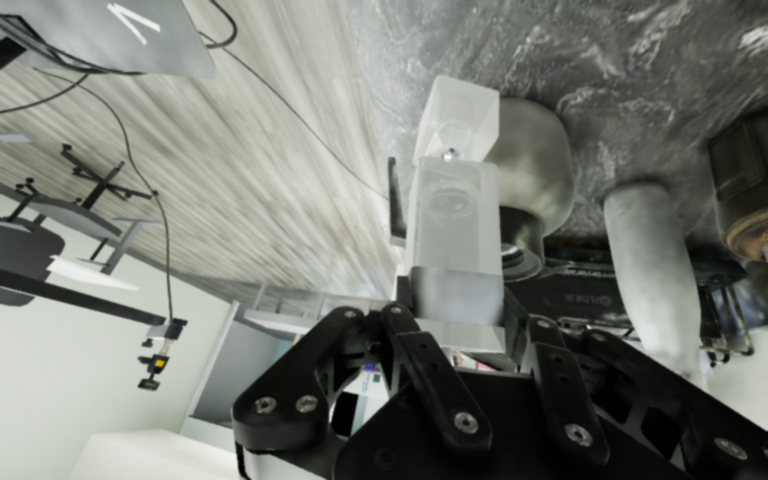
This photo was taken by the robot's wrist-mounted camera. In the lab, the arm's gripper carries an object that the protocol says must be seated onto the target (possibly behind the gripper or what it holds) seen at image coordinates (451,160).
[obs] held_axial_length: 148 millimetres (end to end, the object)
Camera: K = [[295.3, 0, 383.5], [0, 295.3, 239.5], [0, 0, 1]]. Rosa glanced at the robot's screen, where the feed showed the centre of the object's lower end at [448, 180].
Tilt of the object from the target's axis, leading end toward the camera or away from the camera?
Toward

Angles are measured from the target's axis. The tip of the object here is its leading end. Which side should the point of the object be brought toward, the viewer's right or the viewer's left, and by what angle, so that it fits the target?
The viewer's right, 4.4°

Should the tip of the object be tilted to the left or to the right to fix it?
The tip should be tilted to the right.

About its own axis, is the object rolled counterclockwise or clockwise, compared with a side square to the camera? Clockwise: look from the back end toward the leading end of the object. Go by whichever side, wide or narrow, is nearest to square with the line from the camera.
Clockwise
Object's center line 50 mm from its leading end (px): [447, 251]
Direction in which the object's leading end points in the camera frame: [0.09, -0.93, 0.36]

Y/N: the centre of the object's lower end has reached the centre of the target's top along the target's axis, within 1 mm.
No
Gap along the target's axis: 18.2 mm
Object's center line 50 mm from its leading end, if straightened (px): [441, 246]
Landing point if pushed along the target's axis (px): [451, 159]
